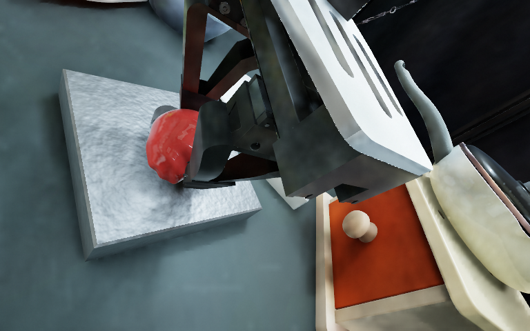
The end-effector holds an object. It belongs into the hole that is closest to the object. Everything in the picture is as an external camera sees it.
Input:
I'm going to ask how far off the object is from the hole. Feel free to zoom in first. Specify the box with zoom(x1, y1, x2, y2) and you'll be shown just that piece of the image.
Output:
zoom(50, 90, 240, 280)
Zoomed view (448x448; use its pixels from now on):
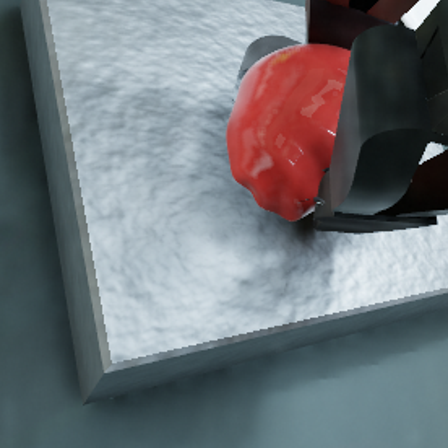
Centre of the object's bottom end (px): (317,147)
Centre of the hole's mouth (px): (319,105)
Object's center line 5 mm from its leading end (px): (326,138)
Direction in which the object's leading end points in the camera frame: [-0.70, 0.45, 0.56]
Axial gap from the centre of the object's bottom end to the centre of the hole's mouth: 8.5 mm
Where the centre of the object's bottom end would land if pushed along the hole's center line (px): (305,163)
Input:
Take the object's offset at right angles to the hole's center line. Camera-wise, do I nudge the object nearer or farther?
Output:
farther
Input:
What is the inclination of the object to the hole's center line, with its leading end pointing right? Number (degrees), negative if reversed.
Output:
-6
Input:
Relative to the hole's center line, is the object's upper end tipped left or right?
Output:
Right
